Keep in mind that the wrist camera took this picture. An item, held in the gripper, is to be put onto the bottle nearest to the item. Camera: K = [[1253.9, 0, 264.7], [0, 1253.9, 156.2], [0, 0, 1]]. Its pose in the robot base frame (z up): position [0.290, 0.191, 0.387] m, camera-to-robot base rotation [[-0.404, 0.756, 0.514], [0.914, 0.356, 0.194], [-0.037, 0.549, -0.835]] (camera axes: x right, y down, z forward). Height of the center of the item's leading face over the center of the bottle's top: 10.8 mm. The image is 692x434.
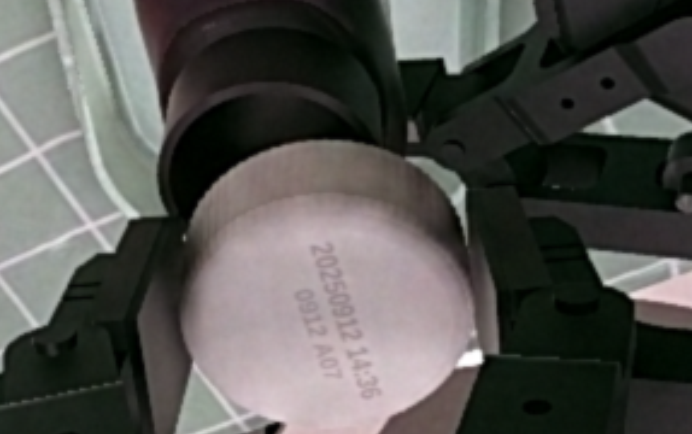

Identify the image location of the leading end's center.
[324, 256]

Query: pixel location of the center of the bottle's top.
[270, 181]

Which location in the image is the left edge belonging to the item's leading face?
[184, 254]

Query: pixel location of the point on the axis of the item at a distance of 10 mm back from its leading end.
[326, 299]

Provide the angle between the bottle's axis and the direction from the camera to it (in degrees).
34

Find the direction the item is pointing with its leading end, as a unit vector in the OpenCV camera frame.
[0.02, -0.54, 0.84]

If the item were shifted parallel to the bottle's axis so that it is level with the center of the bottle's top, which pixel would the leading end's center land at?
[324, 213]

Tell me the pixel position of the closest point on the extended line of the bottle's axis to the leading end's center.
[267, 223]

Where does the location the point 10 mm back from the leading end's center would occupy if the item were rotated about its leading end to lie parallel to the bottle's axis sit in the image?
[324, 300]

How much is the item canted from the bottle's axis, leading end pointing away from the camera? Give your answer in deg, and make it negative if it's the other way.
0

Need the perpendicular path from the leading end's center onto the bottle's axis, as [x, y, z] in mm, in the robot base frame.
[-2.0, -10.1, 0.0]

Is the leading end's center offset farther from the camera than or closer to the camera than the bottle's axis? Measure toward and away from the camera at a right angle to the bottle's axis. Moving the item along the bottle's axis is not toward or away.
farther

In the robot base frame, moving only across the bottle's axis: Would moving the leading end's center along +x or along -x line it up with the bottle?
-x

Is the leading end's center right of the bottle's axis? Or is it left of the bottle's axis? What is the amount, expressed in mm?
8.5 mm right

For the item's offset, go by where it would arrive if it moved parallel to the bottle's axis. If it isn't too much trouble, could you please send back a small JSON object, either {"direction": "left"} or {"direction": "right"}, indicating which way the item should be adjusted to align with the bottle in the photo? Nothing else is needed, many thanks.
{"direction": "left"}

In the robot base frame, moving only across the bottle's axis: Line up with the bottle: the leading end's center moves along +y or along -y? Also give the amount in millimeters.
10.1 mm -y

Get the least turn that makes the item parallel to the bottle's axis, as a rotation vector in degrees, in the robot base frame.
[1, 1, 0]
